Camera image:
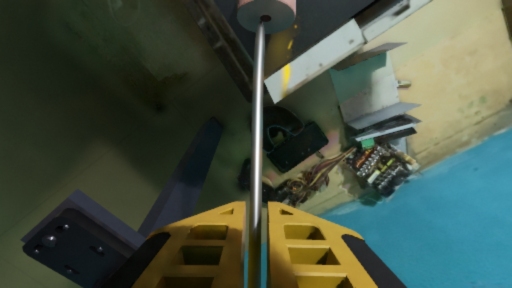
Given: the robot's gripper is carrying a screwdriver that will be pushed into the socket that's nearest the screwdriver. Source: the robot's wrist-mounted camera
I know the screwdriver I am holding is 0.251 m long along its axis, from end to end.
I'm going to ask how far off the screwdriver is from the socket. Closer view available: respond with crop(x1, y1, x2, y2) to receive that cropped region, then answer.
crop(200, 0, 300, 100)
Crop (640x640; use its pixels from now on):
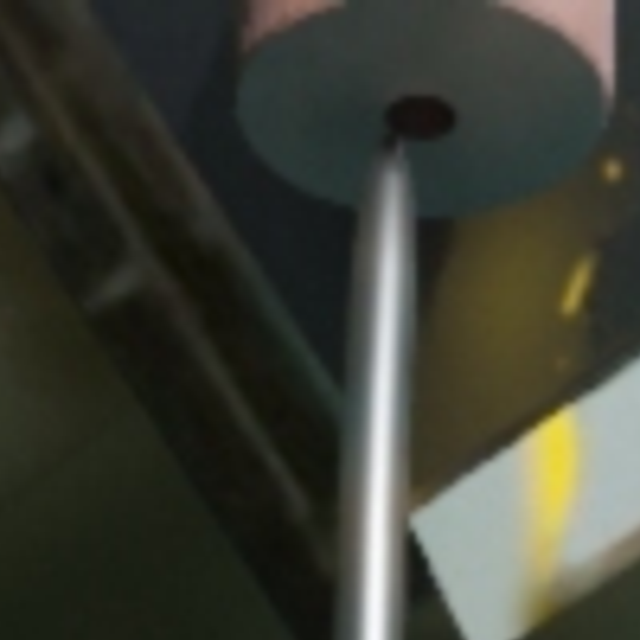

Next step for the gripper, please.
Tilt the screwdriver's rear end 12° away from the viewer, pivoting on its leading end. Shift the screwdriver 2.4 mm to the right and 1.6 mm away from the viewer. Then guide it straight in.

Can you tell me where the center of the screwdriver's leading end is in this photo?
(389, 139)

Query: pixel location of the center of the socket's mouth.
(420, 118)

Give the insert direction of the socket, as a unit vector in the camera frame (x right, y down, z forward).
[0.04, -1.00, 0.07]

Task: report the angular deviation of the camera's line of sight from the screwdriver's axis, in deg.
46°

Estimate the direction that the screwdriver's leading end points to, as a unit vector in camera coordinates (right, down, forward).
[0.03, -0.96, 0.28]

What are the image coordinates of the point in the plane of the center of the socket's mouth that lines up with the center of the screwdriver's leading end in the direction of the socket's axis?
(391, 105)
